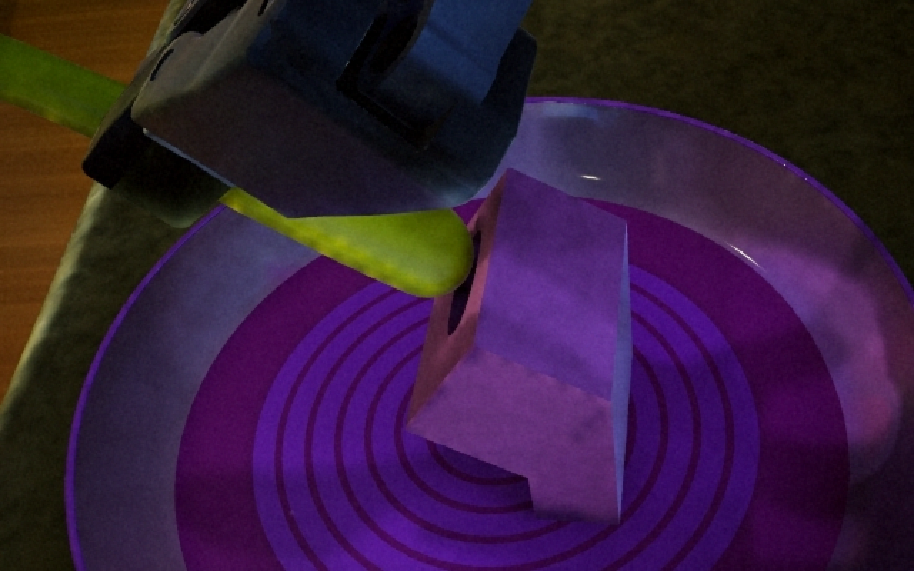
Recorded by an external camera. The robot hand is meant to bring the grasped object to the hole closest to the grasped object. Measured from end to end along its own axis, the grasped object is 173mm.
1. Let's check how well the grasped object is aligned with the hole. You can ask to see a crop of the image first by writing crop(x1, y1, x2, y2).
crop(320, 200, 560, 440)
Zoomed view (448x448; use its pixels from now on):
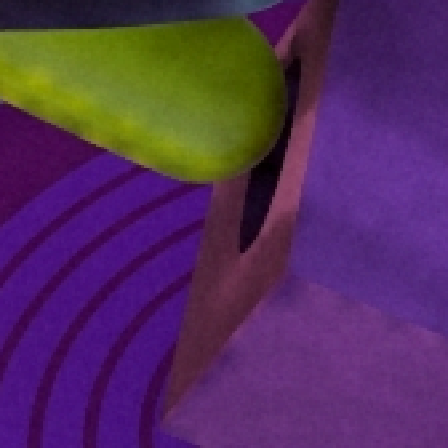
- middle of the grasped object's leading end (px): (282, 124)
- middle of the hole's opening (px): (270, 152)
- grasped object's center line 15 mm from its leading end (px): (153, 68)
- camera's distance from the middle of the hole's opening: 22.1 cm
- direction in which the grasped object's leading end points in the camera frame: [0.90, 0.38, 0.19]

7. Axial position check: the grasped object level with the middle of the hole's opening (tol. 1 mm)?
yes
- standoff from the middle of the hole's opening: 0 mm
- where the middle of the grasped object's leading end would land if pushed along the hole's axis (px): (284, 124)

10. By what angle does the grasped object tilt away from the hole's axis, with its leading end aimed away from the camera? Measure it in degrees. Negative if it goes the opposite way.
-1

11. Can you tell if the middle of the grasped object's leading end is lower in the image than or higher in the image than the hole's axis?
higher

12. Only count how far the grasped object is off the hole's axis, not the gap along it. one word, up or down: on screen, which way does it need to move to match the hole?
down
